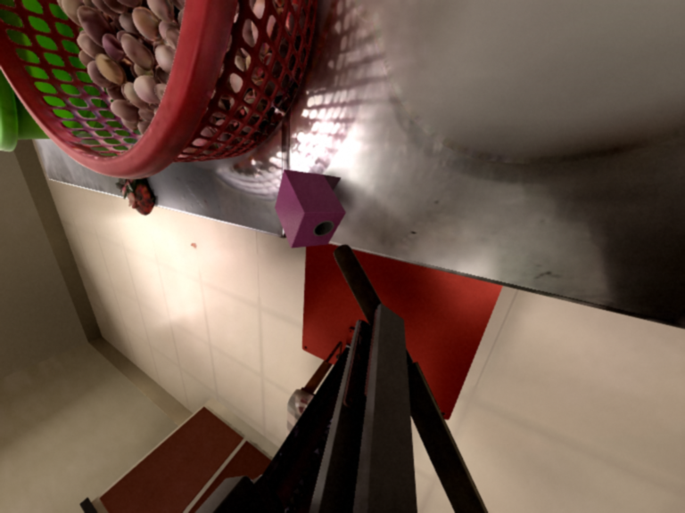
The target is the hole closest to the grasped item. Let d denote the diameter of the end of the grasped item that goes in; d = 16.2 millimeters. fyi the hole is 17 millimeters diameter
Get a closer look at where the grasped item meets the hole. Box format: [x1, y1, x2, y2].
[270, 190, 410, 330]
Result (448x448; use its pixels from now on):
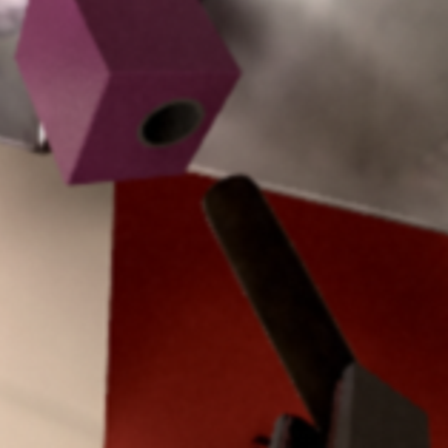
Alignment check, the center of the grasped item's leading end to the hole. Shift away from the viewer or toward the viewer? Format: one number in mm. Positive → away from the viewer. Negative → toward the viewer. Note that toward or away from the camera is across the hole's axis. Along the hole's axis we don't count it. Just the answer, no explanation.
-2
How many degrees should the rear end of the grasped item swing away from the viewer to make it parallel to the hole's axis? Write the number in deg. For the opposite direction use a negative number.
+1
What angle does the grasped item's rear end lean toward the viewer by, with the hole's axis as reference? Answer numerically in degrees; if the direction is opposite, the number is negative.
+1
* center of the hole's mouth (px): (171, 123)
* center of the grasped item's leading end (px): (225, 189)
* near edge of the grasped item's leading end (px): (219, 176)
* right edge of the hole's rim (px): (198, 109)
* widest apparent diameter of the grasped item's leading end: 55 px
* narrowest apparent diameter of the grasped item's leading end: 26 px
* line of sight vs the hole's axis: 56 deg
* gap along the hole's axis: 25 mm
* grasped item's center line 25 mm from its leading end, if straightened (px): (267, 267)
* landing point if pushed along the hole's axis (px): (188, 119)
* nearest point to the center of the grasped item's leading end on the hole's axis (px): (207, 194)
